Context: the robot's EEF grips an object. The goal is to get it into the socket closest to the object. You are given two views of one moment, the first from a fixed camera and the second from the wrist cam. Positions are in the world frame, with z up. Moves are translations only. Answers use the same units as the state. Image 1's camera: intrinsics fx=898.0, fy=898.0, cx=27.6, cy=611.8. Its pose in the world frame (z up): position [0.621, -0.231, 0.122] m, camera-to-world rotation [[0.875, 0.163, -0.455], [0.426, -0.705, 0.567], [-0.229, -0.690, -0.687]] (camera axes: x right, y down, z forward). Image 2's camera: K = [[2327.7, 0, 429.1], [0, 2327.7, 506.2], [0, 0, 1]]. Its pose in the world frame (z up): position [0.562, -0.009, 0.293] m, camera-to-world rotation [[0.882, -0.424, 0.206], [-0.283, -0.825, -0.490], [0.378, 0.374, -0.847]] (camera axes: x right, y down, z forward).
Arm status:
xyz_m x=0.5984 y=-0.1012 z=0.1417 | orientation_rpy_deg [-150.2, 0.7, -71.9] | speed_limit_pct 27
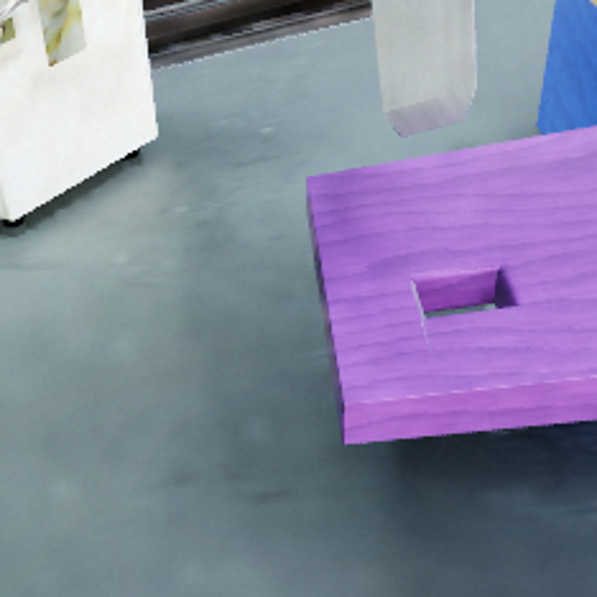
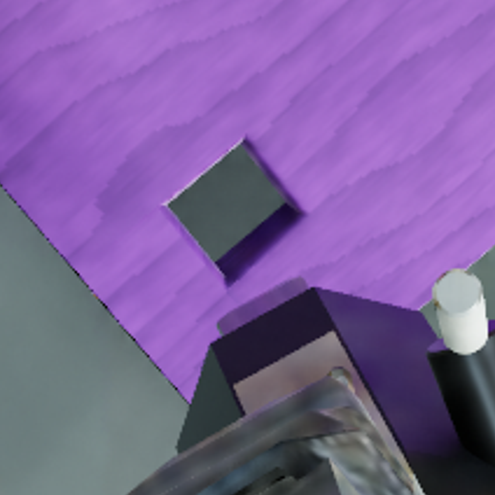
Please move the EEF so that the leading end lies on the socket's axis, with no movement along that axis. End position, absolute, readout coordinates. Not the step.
x=0.6037 y=-0.0979 z=0.1417
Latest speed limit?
27%
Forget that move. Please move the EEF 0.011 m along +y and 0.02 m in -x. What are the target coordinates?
x=0.5784 y=-0.0902 z=0.1417
